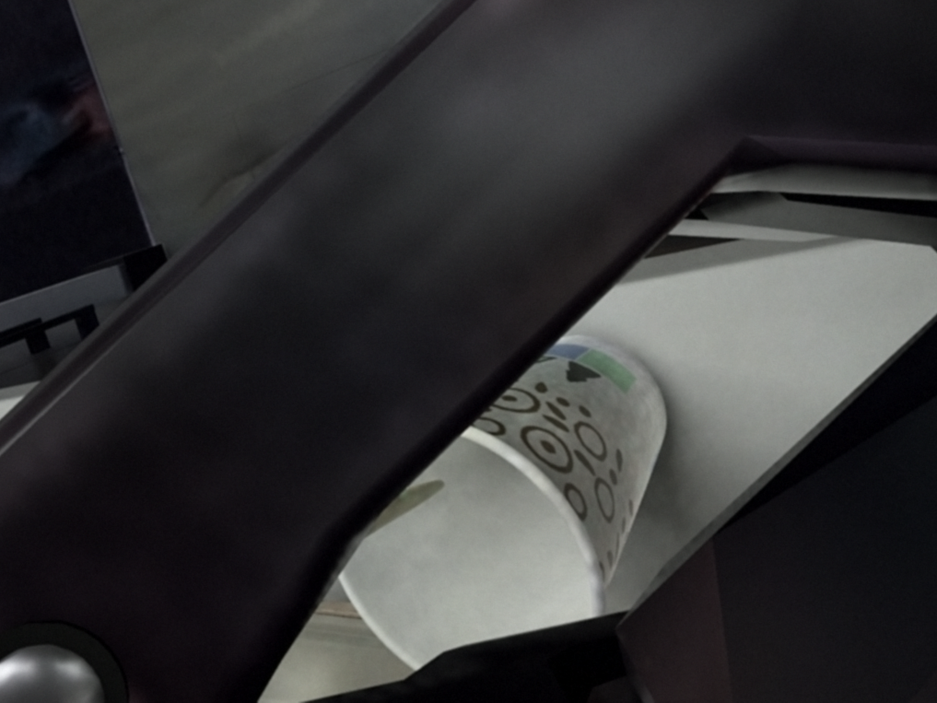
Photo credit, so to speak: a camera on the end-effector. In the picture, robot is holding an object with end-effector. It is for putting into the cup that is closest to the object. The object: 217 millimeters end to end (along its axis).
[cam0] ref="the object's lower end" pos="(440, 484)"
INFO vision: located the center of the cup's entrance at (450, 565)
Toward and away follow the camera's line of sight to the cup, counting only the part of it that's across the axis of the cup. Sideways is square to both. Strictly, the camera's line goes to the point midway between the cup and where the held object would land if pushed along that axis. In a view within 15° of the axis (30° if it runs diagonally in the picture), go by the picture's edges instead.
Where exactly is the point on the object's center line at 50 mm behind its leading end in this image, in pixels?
(385, 524)

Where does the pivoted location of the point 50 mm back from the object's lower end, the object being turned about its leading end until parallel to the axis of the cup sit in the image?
(334, 585)

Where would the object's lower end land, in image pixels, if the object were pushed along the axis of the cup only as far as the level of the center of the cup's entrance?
(447, 476)

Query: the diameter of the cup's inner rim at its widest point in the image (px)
304 px

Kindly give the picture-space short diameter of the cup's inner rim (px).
214 px

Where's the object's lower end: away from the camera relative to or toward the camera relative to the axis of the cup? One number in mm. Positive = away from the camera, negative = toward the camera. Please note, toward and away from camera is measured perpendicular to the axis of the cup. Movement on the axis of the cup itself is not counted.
-22.3

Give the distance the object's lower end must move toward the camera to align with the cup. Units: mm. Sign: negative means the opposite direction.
-22.3

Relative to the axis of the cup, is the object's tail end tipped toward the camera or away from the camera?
toward

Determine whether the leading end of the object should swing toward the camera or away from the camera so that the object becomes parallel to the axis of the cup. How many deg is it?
toward, 24°

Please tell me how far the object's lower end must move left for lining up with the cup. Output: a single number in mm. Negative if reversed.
-17.1

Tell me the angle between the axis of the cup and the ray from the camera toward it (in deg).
44°

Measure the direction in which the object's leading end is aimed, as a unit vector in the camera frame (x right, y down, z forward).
[0.30, 0.06, 0.95]
